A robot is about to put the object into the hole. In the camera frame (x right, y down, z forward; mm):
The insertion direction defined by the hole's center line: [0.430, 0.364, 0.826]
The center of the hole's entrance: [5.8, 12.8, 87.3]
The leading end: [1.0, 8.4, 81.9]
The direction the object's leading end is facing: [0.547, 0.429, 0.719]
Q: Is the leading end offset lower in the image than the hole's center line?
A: no
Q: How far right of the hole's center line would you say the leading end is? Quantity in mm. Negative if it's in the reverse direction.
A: -1.4
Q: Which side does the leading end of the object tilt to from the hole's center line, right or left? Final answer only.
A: right
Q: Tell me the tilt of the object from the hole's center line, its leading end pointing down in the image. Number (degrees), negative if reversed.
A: 6
